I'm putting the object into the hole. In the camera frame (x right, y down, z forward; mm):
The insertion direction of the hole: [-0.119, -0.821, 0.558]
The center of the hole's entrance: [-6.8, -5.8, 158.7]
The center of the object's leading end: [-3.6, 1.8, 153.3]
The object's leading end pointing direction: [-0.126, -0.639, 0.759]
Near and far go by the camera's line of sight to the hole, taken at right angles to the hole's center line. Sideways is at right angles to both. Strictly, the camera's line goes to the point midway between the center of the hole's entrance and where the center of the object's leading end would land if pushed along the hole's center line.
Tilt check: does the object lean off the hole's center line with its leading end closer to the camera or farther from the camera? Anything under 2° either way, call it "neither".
farther
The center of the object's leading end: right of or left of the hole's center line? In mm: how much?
right, 2.0 mm
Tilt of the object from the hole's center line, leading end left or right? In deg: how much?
left, 1°
